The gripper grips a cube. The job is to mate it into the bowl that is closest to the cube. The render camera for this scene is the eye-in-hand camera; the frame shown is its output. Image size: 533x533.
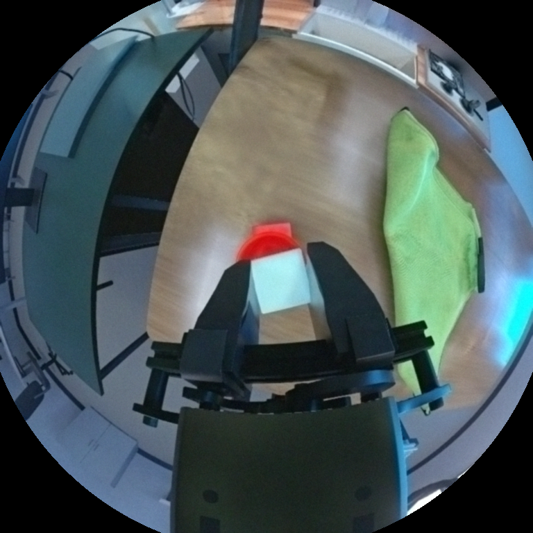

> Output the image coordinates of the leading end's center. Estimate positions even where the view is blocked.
(281, 275)
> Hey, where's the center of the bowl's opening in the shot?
(271, 268)
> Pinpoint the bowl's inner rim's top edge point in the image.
(271, 235)
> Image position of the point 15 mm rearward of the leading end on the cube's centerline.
(281, 279)
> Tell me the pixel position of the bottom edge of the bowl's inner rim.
(270, 299)
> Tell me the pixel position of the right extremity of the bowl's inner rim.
(304, 268)
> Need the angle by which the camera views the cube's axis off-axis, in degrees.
7
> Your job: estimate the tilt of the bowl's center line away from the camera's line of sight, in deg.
12
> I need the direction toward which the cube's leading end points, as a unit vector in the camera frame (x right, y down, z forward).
[0.08, -0.08, 0.99]
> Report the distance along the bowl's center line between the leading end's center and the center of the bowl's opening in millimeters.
Unclear from nearly end-on: roughly 15 to 29 mm. A side view would help.
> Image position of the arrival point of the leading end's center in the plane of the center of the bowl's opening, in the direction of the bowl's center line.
(281, 267)
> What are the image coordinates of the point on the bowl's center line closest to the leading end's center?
(268, 276)
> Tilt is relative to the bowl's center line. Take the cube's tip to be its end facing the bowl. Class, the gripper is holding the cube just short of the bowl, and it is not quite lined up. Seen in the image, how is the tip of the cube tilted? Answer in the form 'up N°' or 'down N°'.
down 7°
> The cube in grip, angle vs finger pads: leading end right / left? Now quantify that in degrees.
0°
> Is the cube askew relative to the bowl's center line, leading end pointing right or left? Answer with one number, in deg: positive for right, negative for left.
0
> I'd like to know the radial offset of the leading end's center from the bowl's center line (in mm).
6.8
